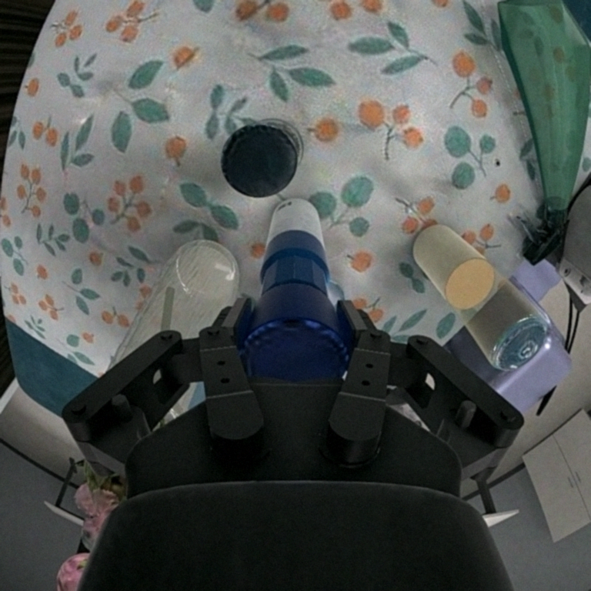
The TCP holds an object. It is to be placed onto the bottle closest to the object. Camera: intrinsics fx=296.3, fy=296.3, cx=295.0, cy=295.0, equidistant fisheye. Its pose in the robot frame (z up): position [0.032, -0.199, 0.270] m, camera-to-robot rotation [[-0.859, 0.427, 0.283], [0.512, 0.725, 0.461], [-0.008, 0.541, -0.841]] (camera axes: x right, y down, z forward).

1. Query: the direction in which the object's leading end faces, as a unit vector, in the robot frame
[0.04, 0.05, -1.00]
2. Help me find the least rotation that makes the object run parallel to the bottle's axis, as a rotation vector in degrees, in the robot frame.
[-3, 2, 0]
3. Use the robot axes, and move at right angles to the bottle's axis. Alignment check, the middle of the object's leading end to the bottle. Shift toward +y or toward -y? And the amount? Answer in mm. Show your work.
Move to the right ≈ 0.0 mm, along [-0.85, 0.53, 0.00]
Move further from the camera ≈ -0.3 mm, along [0.53, 0.85, 0.00]
y: 0.0 × 0.53 + -0.3 × 0.85 = -0.3 mm
Final answer: 0.3 mm -y
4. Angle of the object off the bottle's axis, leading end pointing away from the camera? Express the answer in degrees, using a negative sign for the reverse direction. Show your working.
Leading end at (293, 321)
30 mm back along its center line: (293, 358)
If it were straight, that would be at (293, 361)
The difference has a component of 2.7 px nearer to the camera
At about 1.53 px/mm, that's 2.7 / 1.53 = 1.8 mm
Its back end leans asin(1.8 / 30) = 3° that way, so its leading end points further from the camera
Final answer: 3
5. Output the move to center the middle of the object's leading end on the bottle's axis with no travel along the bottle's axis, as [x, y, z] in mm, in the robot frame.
[-0.2, -0.3, 0.0]
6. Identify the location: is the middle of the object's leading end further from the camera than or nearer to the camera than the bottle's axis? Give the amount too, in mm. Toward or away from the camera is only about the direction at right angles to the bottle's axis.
0.3 mm further
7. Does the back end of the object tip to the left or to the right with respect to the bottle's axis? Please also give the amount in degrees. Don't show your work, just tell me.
0°
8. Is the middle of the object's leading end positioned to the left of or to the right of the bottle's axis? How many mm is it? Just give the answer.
0.0 mm
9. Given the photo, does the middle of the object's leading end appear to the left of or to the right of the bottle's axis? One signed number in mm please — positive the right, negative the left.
0.0
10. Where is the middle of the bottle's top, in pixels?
(294, 310)
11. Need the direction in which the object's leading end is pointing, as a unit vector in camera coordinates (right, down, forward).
[0.00, -0.49, 0.87]
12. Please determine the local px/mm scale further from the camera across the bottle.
1.4
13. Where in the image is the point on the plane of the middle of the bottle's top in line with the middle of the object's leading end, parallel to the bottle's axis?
(294, 311)
